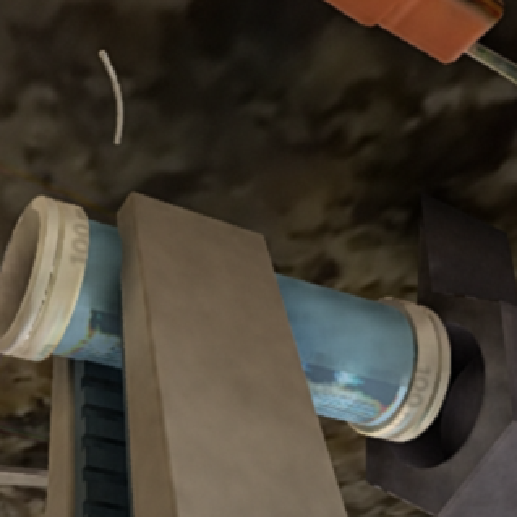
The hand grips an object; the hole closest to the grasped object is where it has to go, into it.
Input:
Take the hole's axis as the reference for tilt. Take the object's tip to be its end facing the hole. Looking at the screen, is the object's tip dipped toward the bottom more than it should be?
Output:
No
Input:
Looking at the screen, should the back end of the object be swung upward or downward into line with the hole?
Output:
upward
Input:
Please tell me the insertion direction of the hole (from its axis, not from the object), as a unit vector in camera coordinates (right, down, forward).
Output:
[0.86, 0.39, 0.34]
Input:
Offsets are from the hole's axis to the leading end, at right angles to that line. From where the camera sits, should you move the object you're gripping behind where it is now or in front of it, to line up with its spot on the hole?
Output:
In front
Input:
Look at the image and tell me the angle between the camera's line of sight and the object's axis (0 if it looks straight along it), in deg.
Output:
54 deg
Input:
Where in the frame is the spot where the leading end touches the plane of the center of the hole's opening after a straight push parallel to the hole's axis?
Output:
[421, 379]
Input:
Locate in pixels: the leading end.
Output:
[407, 373]
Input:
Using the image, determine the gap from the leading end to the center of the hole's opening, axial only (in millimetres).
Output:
3 mm
